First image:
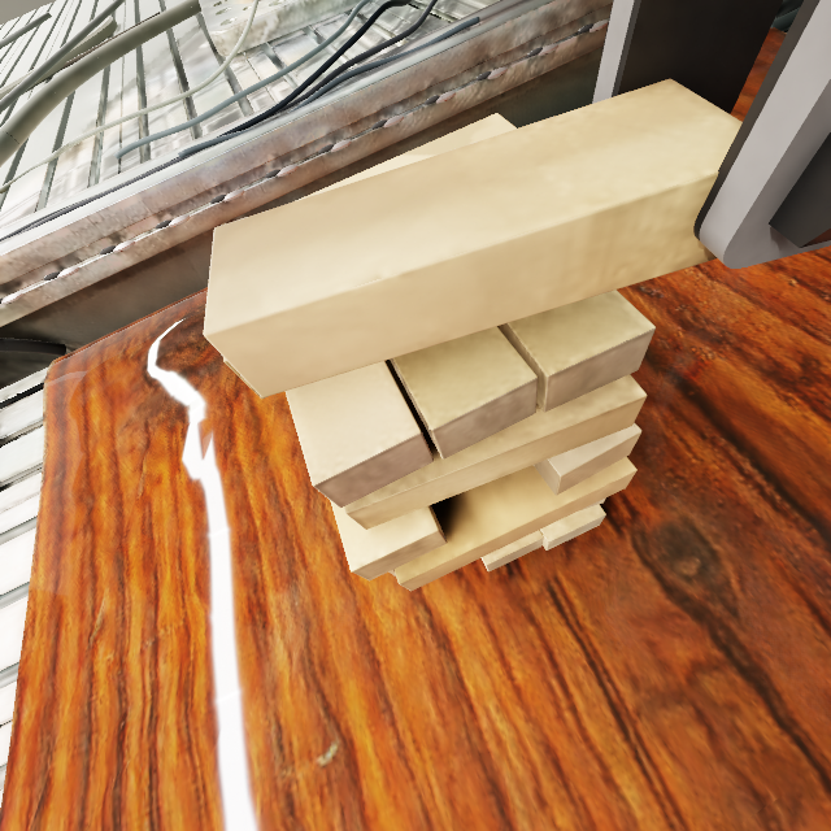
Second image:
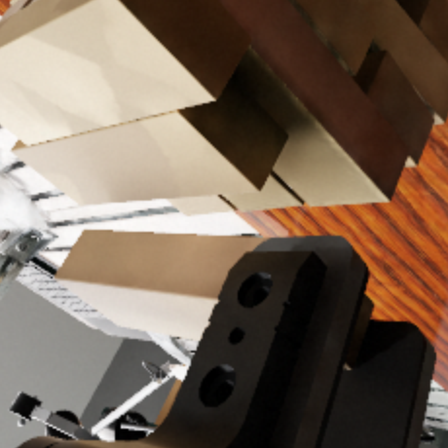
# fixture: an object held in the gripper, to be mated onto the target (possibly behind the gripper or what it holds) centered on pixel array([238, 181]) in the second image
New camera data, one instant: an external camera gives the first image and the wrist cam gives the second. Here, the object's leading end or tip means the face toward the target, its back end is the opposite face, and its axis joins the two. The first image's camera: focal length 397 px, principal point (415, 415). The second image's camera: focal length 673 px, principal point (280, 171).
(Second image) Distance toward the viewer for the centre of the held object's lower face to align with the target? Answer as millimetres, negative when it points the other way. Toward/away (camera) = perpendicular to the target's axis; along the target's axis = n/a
-2.7
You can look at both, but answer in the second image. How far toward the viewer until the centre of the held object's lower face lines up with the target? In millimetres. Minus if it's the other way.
-2.7
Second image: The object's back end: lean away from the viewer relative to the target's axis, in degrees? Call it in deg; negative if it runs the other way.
-1
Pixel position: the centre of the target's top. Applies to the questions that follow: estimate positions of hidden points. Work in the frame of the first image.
(456, 363)
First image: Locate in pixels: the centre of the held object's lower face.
(467, 279)
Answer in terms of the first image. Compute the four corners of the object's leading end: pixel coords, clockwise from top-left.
(260, 297), (642, 176), (730, 255), (262, 399)
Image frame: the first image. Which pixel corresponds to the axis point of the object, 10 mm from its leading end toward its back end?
(461, 225)
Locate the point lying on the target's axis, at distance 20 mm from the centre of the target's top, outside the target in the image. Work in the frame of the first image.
(441, 295)
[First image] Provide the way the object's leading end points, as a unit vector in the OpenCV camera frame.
[0.19, 0.51, 0.84]
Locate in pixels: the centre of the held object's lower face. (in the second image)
(214, 262)
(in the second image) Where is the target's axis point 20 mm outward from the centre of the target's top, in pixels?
(203, 248)
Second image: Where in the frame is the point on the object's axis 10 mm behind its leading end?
(196, 300)
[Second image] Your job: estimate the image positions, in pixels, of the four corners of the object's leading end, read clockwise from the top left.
(83, 227), (320, 238), (376, 304), (144, 277)
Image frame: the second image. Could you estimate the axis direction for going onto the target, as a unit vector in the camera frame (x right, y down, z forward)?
[0.39, -0.79, 0.47]
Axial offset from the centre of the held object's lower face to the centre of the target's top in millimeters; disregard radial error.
22.5 mm
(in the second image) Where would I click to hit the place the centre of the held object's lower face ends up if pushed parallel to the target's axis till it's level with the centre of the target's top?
(254, 184)
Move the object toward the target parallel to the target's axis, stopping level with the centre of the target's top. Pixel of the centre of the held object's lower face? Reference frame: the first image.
(478, 361)
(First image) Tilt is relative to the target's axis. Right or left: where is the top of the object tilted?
right
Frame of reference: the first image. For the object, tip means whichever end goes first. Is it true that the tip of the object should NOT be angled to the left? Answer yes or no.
yes
